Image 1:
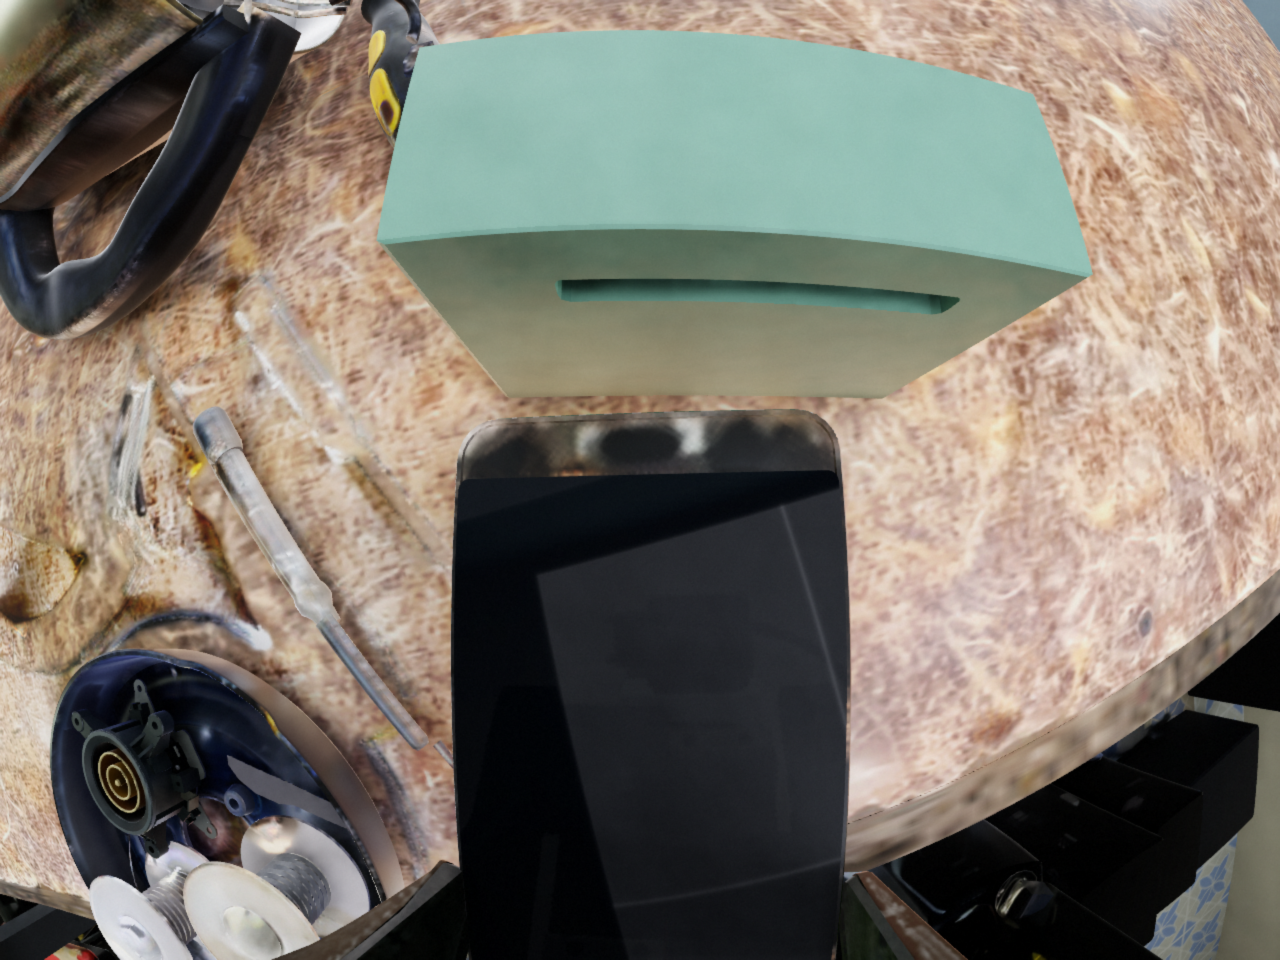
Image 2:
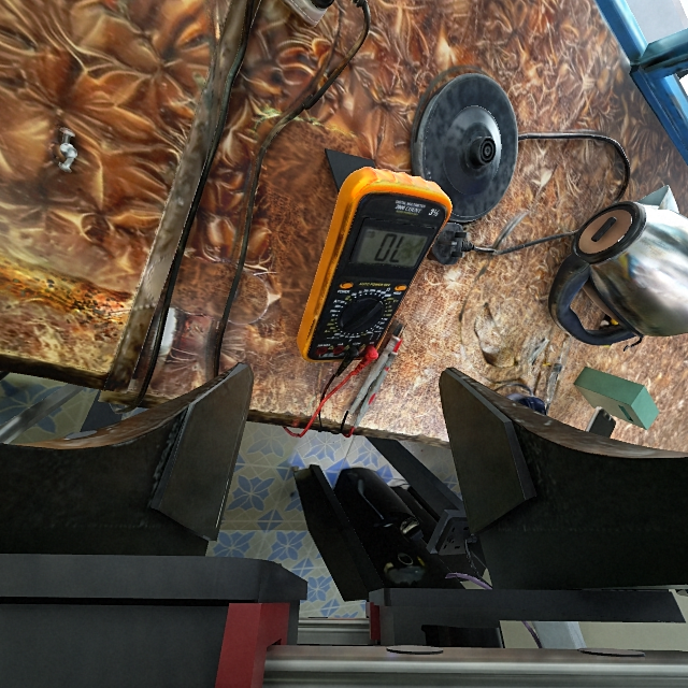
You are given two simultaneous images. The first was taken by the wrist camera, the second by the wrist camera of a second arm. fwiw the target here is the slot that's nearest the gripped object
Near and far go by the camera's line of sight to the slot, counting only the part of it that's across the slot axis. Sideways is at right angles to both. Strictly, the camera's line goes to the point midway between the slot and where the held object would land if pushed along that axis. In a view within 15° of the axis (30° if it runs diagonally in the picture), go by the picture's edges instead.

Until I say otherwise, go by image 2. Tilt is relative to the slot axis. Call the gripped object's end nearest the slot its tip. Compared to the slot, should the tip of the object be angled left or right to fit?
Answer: Right.
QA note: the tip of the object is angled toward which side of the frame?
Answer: Left
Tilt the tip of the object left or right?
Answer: Right
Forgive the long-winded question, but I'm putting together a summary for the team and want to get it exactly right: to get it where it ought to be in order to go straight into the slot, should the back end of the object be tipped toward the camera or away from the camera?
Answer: Away
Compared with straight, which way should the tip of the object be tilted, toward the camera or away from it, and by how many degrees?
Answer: Toward the camera, 2.7°
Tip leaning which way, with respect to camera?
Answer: Away from the camera.
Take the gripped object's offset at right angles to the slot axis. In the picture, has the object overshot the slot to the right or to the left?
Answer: It has overshot to the left.
